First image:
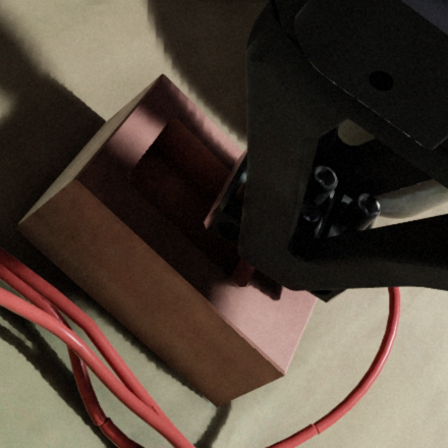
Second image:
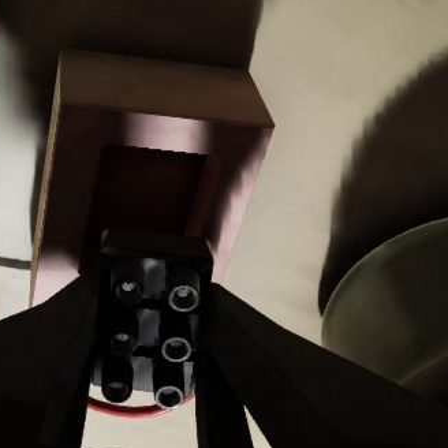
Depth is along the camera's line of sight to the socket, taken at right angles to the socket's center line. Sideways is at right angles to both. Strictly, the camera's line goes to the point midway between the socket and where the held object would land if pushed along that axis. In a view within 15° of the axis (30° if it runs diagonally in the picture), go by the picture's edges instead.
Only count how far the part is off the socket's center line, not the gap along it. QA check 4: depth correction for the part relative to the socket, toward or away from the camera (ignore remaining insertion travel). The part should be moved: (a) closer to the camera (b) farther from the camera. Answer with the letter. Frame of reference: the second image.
a
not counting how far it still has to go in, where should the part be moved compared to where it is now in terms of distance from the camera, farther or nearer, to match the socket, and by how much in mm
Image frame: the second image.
nearer, 16 mm
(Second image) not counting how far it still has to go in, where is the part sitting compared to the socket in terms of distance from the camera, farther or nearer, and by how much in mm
farther, 16 mm
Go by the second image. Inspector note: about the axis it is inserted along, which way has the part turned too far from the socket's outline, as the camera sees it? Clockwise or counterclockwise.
counterclockwise
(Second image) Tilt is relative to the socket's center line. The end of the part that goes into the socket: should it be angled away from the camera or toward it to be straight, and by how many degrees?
Toward the camera, 14°
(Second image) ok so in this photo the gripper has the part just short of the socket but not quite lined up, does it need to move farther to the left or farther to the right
farther to the right
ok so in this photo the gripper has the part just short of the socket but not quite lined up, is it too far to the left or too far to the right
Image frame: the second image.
too far to the left
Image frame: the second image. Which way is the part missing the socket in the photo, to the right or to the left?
It's missing it to the left.
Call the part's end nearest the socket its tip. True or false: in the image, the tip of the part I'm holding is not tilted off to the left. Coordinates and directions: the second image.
True
